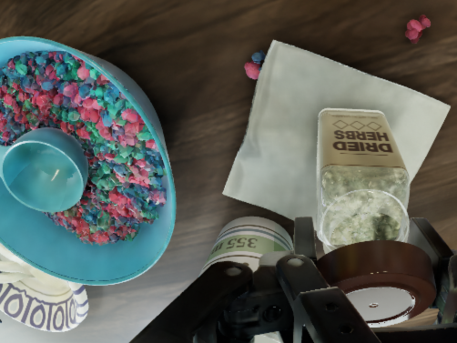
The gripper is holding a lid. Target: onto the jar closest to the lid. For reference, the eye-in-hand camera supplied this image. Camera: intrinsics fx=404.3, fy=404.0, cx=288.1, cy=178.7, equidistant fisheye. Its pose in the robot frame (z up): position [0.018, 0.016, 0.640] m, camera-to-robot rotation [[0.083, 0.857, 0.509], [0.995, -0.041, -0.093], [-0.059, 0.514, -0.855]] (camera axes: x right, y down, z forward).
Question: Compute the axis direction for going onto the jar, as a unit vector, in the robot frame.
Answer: [0.00, 0.00, -1.00]
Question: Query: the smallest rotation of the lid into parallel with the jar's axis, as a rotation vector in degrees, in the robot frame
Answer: [1, -15, 0]
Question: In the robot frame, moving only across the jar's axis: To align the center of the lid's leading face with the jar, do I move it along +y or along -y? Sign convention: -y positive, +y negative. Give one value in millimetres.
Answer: -1
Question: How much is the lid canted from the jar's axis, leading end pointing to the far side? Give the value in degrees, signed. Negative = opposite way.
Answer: -15
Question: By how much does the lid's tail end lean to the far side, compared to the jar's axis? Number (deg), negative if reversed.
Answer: 15
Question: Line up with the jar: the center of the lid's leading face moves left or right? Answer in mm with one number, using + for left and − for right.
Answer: 0
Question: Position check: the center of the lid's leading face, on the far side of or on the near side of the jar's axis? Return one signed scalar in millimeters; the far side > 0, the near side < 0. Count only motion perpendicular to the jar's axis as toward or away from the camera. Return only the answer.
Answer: -7
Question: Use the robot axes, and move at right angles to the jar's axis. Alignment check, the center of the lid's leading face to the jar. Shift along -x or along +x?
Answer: +x
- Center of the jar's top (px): (367, 242)
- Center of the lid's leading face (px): (370, 274)
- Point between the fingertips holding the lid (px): (358, 238)
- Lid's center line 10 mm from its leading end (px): (373, 299)
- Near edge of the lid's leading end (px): (365, 240)
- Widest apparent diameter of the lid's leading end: 123 px
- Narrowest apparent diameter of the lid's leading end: 61 px
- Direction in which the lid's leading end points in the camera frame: [0.02, -0.72, 0.69]
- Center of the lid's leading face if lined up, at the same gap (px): (373, 287)
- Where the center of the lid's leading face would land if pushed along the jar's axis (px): (364, 229)
